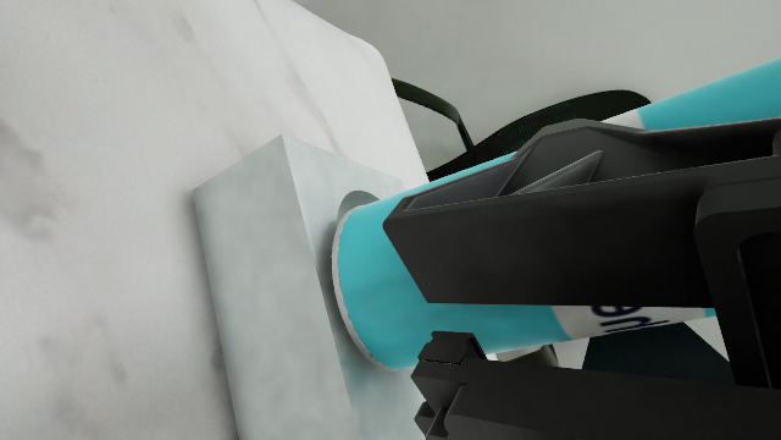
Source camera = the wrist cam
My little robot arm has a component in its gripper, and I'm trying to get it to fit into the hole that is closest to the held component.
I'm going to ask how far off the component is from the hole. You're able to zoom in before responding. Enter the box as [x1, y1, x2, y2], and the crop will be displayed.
[140, 0, 560, 420]
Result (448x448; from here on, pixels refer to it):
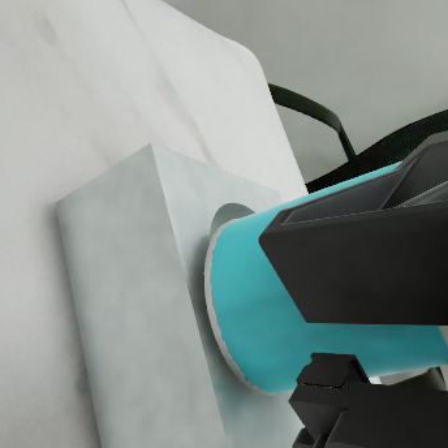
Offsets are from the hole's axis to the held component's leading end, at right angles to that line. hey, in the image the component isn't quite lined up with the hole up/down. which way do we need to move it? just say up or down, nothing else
up
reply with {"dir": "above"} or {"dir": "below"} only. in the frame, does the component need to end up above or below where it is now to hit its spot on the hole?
{"dir": "above"}
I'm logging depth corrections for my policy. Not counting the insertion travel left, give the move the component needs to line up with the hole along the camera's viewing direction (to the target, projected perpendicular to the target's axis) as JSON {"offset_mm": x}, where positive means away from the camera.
{"offset_mm": 18}
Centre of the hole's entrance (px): (261, 277)
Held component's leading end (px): (258, 304)
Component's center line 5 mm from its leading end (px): (270, 301)
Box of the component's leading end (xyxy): [203, 220, 300, 396]
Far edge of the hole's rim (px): (292, 265)
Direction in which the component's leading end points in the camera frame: [-0.85, 0.28, 0.45]
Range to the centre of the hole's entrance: 20.6 cm
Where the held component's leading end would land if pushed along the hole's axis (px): (249, 307)
